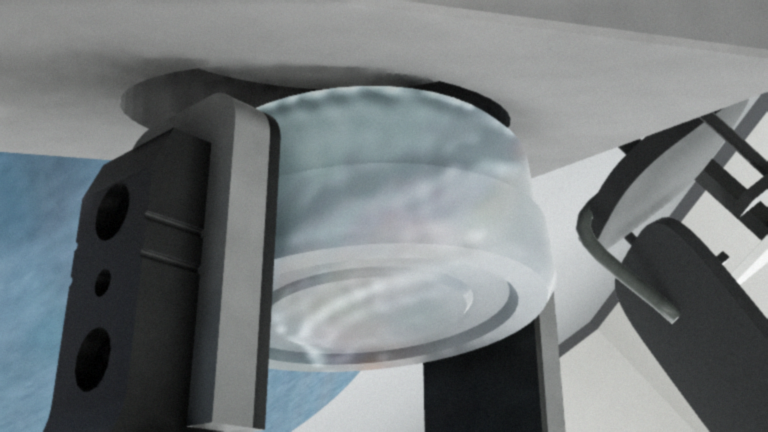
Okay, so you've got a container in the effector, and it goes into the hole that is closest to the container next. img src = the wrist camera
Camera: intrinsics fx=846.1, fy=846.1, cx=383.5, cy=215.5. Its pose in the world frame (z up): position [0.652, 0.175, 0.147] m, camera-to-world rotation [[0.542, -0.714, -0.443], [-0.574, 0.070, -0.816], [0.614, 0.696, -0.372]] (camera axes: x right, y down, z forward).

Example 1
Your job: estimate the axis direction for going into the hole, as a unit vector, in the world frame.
[0.67, -0.19, -0.72]
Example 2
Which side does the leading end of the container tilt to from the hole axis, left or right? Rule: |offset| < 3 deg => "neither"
Left
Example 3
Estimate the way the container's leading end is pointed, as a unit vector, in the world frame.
[0.40, -0.37, -0.84]
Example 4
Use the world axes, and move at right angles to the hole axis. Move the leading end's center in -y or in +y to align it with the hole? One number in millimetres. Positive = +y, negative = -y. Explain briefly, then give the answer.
Move right ≈ -5.8 mm, along [0.49, -0.62, 0.62]
Move away from the camera ≈ 0.3 mm, along [-0.56, -0.76, -0.32]
y: -5.8 × -0.62 + 0.3 × -0.76 = 3.4 mm
Answer: 3.4
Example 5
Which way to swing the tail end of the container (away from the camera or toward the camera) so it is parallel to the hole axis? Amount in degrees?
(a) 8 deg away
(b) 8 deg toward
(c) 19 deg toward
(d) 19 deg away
d
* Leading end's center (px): [355, 179]
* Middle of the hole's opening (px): [318, 122]
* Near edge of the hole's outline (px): [314, 64]
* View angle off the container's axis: 61 deg
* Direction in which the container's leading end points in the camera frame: [-0.08, -0.89, 0.44]
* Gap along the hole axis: 8.6 mm
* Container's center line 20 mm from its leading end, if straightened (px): [350, 314]
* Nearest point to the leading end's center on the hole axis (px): [316, 178]
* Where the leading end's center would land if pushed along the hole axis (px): [356, 123]
